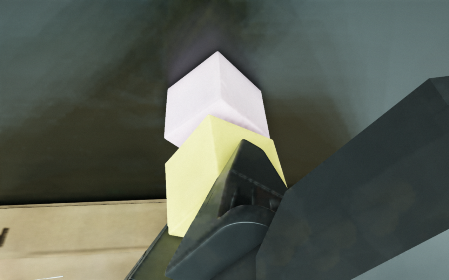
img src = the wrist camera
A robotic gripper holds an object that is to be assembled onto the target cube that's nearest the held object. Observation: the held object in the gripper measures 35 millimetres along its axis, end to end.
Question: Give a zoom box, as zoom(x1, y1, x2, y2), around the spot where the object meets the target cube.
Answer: zoom(120, 40, 320, 240)
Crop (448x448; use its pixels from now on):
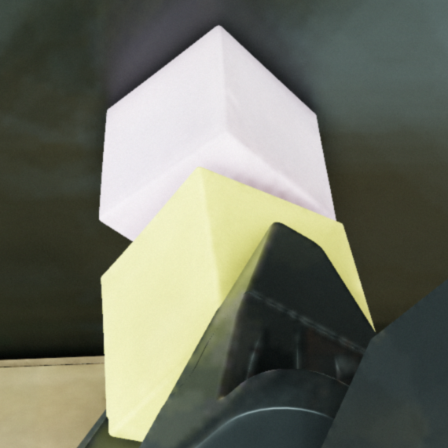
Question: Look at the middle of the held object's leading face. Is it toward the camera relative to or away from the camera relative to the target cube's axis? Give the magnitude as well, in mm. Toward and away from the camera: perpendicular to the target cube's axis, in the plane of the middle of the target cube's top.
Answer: toward, 2 mm
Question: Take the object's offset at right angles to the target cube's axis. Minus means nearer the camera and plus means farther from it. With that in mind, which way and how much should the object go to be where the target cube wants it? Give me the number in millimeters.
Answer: +2 mm
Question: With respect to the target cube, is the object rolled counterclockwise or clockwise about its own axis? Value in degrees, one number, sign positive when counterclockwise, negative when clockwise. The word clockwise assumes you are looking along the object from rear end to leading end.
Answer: 13.3
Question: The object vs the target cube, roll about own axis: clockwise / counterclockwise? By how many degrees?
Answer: counterclockwise, 13.3°
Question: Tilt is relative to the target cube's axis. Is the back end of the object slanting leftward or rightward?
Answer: It slants rightward.
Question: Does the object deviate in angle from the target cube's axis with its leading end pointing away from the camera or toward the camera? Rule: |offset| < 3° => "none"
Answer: none
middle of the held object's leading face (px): (220, 249)
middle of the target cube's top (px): (219, 222)
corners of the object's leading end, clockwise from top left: (197, 161), (344, 222), (239, 319), (98, 275)
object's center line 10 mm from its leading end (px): (227, 289)
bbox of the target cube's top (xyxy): [95, 131, 339, 296]
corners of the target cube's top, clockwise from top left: (95, 220), (226, 131), (339, 224), (213, 296)
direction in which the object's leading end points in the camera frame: [-0.14, -0.74, 0.66]
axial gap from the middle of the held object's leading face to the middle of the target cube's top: 9 mm
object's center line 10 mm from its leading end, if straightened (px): (222, 289)
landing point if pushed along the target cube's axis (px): (218, 215)
